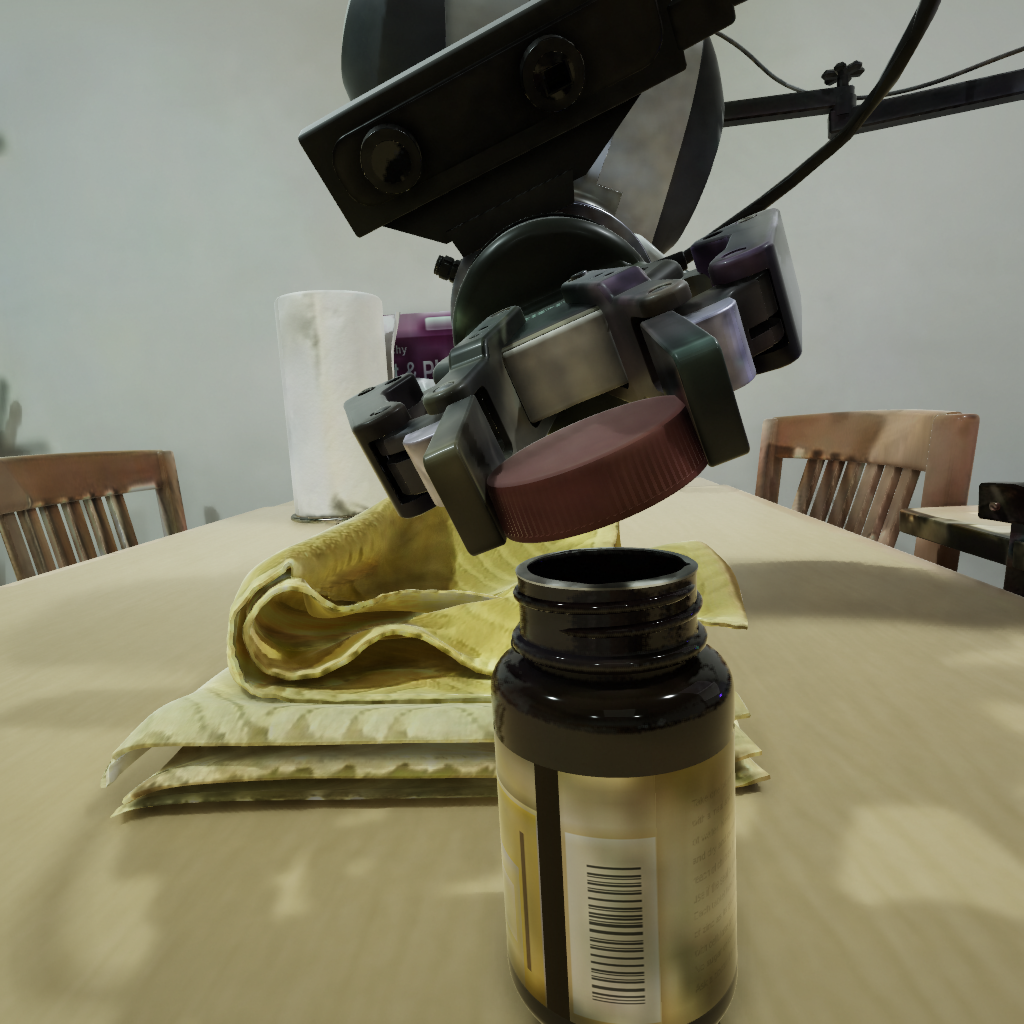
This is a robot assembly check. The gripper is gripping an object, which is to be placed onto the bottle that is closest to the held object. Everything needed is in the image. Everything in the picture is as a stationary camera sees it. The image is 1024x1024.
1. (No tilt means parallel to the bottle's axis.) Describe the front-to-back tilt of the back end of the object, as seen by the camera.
Leaning toward the camera

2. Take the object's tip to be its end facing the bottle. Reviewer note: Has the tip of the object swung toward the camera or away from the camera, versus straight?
The tip has swung 11° away from the camera.

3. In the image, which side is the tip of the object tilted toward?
Right

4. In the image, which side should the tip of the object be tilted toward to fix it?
Left
